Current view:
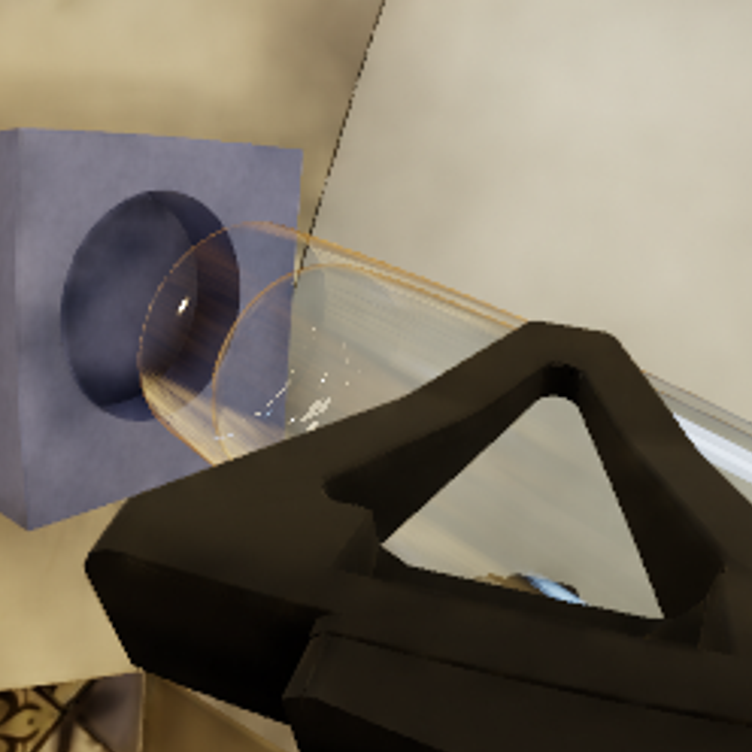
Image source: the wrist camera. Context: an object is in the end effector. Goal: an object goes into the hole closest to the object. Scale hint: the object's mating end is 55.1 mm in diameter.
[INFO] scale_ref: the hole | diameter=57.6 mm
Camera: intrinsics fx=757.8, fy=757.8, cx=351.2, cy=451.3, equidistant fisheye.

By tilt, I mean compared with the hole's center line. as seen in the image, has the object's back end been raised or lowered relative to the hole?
it's been lowered.

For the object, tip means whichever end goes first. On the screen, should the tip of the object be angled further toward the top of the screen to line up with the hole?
No

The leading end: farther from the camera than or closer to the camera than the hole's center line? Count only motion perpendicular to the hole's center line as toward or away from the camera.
farther

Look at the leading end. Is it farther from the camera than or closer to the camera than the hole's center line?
farther

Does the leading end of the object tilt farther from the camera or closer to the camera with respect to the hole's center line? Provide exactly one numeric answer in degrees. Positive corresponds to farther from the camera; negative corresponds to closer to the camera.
3

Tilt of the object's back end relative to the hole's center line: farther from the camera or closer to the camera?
closer
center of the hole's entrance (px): [158, 307]
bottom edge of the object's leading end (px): [195, 436]
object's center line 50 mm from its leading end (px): [393, 423]
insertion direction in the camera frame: [-0.80, -0.26, 0.54]
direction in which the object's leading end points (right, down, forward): [-0.71, -0.45, 0.55]
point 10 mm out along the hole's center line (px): [185, 312]
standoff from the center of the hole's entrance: 21.3 mm
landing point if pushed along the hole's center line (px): [175, 319]
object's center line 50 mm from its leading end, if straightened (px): [417, 376]
